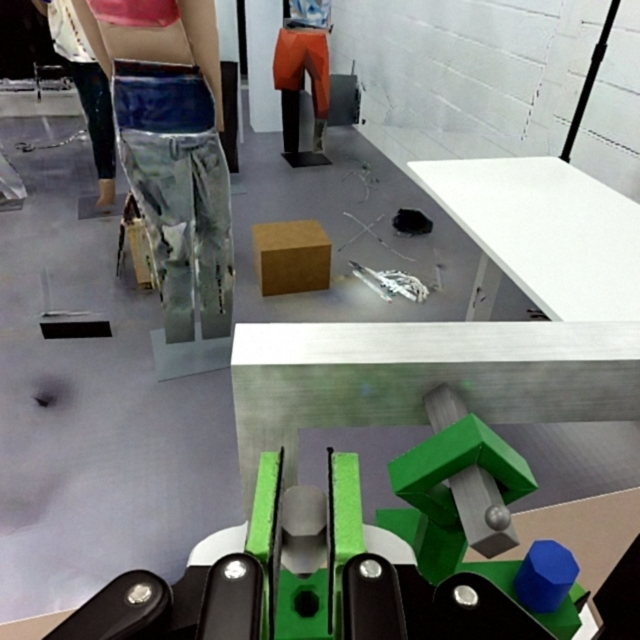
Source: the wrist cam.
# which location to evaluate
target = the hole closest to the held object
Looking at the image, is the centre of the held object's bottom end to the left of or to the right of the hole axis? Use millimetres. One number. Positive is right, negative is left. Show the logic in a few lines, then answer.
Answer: Lower end at [303, 574], hole at [307, 601]
Gap along the axis ≈ 21.5 mm
Pushed straight in, it lands at [302, 606]
Its miss has a component of 5.0 px left
Scale that way ≈ 2.83 px/mm
Offset = 5.0 / 2.83 = 1.8 mm
Final answer: -1.8
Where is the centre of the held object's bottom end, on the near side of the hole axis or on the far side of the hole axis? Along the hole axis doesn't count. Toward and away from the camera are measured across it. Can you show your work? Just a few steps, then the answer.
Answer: Lower end at [303, 574], hole at [307, 601]
Gap along the axis ≈ 21.5 mm
Pushed straight in, it lands at [302, 606]
Its miss has a component of 4.7 px to the near side
Scale that way ≈ 2.94 px/mm
Offset = 4.7 / 2.94 = 1.6 mm
Final answer: near side
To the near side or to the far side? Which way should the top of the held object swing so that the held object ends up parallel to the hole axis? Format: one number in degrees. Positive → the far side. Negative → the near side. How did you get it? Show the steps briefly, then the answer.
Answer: If it were straight, the held object would be seen about 27° from end-on
It's seen about 26° from end-on
Its top leans 27 - 26 = 1° to the near side, so its lower end points to the far side
Final answer: 1
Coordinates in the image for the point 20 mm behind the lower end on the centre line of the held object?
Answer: [303, 542]
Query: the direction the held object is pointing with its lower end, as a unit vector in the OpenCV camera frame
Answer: [-0.02, 0.79, 0.61]
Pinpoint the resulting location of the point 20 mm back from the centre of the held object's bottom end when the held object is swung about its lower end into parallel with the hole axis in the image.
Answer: [304, 540]
